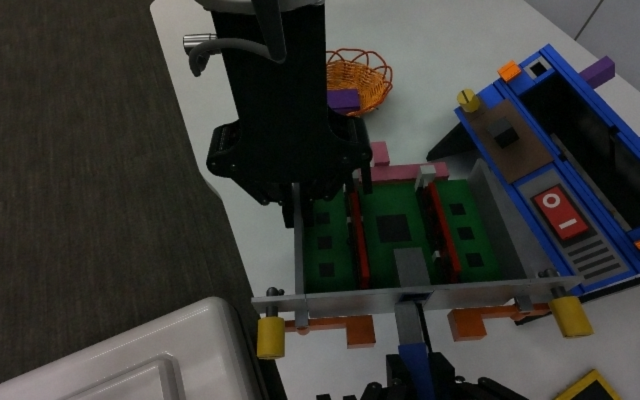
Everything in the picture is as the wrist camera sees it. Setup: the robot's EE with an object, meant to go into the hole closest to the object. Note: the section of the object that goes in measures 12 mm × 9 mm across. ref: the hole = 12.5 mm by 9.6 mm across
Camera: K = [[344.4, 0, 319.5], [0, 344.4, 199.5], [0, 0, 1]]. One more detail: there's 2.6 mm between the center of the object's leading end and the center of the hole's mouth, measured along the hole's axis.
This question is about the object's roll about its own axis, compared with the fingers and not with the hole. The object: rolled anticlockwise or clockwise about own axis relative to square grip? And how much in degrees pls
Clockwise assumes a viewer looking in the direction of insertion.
Anticlockwise, 20°
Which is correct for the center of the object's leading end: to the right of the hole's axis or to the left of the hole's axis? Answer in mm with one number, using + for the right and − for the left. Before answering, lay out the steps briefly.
Leading end at (405, 303), hole at (415, 297)
Gap along the axis ≈ 2.6 mm
Pushed straight in, it lands at (404, 298)
Its miss has a component of 11.3 px to the left
Scale that way ≈ 1.78 px/mm
Offset = 11.3 / 1.78 = 6.3 mm
=> -6.3
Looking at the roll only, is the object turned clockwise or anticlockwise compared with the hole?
Anticlockwise
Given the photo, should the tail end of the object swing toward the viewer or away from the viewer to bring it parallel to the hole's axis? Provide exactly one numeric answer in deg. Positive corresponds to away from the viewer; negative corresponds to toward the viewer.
1
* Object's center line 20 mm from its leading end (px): (411, 340)
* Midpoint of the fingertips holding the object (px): (413, 370)
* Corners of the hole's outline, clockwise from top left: (405, 295), (428, 293), (424, 299), (402, 300)
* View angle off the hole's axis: 73°
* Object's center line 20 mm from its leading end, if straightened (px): (412, 340)
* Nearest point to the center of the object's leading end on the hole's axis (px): (416, 301)
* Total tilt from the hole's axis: 1°
